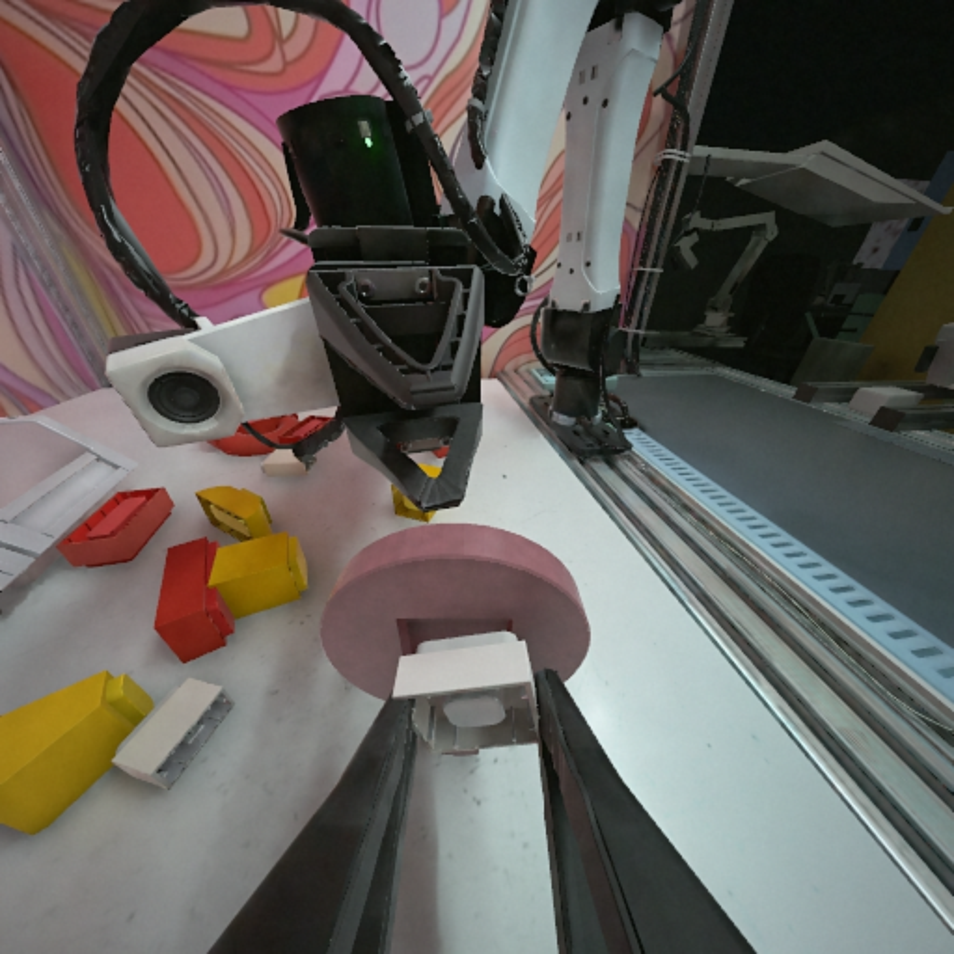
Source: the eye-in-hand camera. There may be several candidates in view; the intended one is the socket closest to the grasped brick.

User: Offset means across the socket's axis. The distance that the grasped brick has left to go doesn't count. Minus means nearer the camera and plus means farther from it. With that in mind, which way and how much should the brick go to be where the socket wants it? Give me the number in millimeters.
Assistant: +5 mm

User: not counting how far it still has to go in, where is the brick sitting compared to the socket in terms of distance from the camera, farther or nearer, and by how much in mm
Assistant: nearer, 5 mm

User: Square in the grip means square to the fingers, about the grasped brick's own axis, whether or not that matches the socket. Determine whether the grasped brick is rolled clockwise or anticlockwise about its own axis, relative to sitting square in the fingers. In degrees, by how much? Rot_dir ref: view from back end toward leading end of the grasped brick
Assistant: 12° anticlockwise

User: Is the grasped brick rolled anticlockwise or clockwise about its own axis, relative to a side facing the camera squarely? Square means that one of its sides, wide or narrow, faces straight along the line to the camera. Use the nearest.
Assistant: anticlockwise

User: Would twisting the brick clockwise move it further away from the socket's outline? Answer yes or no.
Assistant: No

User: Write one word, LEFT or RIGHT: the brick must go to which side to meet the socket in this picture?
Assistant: LEFT

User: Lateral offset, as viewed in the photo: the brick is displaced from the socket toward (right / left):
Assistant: Right
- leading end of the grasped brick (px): (474, 663)
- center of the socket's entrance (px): (455, 652)
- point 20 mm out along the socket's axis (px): (451, 730)
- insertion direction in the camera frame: [0.00, -0.53, 0.85]

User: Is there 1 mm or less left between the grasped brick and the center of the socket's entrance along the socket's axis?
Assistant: no
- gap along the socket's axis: 6 mm
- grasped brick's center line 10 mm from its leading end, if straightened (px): (474, 703)
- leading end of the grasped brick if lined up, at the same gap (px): (454, 671)
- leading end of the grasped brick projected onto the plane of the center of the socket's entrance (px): (474, 644)
